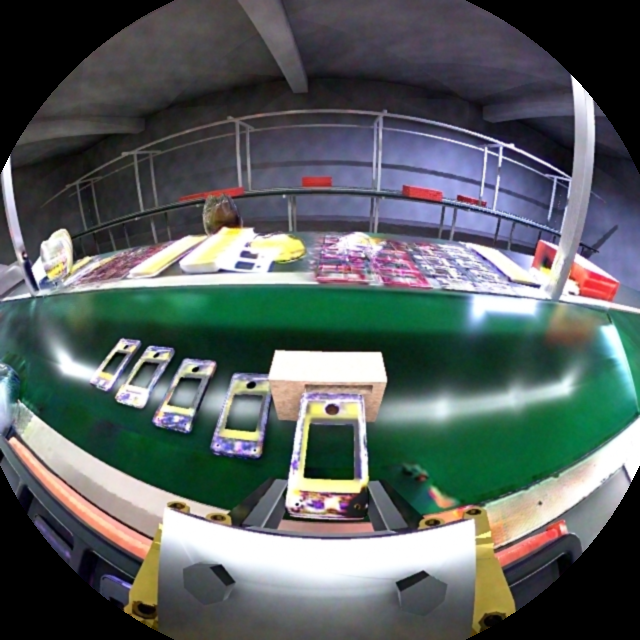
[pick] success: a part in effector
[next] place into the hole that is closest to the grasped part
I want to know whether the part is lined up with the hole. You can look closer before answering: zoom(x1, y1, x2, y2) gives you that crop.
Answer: zoom(210, 340, 420, 550)
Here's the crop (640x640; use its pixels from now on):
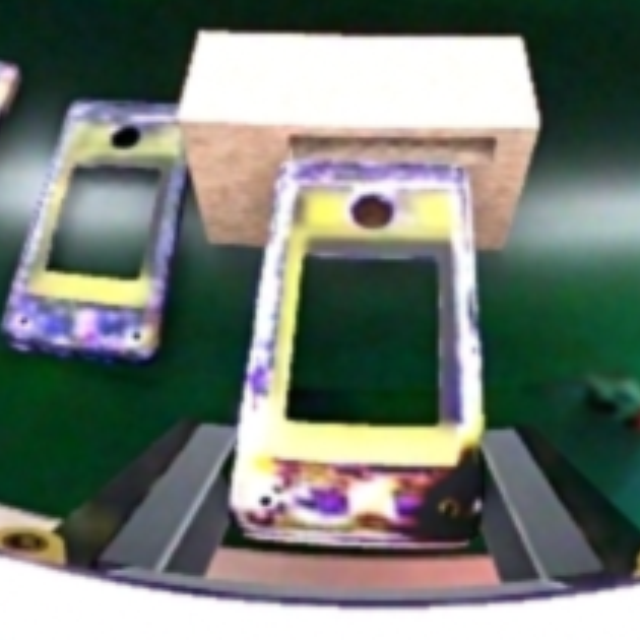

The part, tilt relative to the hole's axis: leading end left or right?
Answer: Right

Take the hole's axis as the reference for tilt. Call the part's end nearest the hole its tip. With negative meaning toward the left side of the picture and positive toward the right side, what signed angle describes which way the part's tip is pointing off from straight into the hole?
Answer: +2°

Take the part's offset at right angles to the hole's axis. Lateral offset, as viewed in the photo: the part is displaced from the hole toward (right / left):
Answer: Left

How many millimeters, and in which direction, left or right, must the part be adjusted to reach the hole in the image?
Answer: 5 mm, right

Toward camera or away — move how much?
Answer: 5 mm toward the camera.
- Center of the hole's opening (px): (391, 150)
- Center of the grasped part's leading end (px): (373, 166)
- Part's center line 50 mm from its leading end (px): (366, 324)
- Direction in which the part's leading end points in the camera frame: [0.07, -0.56, 0.83]
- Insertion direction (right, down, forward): [0.04, -0.57, 0.82]
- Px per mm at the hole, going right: 3.6
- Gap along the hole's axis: 2 mm
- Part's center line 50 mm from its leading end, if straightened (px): (372, 325)
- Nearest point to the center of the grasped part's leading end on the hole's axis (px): (391, 155)
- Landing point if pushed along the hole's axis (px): (373, 162)
